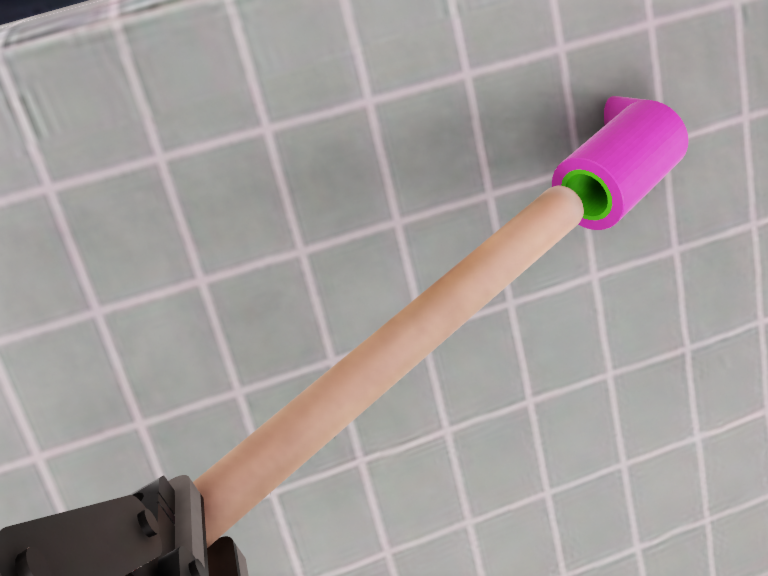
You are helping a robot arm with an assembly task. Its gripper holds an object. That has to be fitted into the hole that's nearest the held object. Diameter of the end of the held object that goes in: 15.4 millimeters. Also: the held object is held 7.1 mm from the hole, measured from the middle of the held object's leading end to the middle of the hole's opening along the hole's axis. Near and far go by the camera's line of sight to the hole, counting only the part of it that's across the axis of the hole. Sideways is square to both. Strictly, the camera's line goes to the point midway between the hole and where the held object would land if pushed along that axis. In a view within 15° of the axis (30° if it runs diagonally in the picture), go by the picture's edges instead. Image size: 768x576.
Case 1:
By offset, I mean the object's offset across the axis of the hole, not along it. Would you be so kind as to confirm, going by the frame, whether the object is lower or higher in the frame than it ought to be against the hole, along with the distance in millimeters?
Higher, 2.4 mm
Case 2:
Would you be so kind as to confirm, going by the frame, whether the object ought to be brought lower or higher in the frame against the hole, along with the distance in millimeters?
Lower, 2.4 mm
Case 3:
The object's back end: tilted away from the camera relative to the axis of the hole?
Yes
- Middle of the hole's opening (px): (586, 195)
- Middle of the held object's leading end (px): (569, 200)
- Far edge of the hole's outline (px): (573, 206)
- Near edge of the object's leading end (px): (579, 191)
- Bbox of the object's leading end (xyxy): [553, 183, 586, 217]
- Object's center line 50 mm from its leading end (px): (470, 285)
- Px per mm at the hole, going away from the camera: 2.2
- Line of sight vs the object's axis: 51°
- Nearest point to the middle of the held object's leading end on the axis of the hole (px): (574, 205)
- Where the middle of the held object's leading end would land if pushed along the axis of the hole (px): (581, 190)
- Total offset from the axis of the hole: 2.4 mm
